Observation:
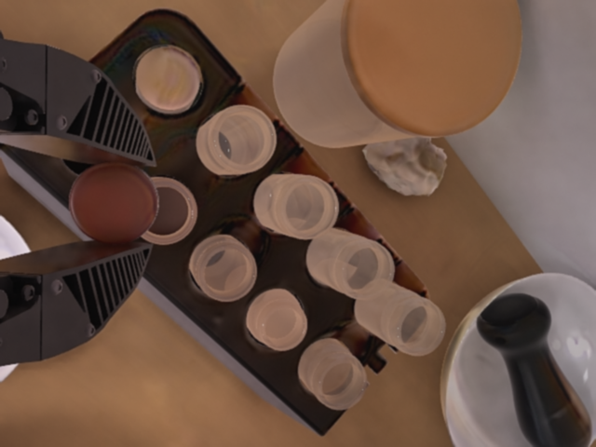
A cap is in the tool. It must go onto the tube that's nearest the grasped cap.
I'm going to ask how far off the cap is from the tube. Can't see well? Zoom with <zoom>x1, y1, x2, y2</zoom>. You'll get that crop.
<zoom>10, 80, 260, 330</zoom>
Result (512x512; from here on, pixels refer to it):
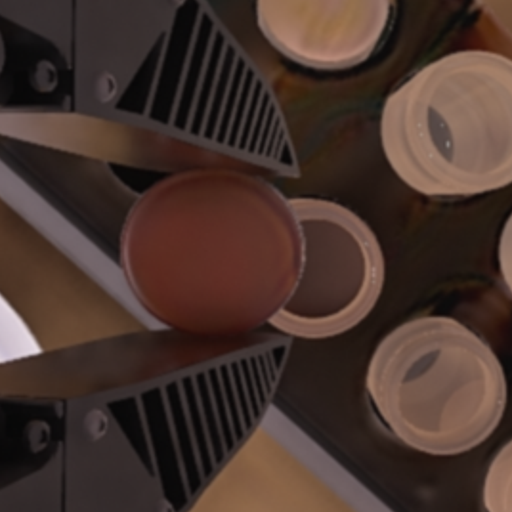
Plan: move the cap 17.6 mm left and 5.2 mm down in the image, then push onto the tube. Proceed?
Not yet. That move goes the wrong way. Move the cap 17.6 mm right and 5.2 mm down in the image. Then push it straight on.
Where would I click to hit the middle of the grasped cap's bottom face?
(219, 249)
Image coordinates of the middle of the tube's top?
(316, 272)
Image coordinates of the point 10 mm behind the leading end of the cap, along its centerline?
(215, 251)
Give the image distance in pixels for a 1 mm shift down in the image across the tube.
5.0
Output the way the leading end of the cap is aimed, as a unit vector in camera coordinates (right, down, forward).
[-0.29, -0.08, 0.95]
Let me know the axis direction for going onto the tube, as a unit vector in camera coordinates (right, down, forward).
[-0.30, -0.09, 0.95]
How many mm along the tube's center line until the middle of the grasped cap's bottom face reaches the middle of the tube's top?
Hard to tell from nearly end-on: roughly 2 to 23 mm. A side view would help.
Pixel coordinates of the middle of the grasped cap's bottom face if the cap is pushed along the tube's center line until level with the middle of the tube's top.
(220, 247)
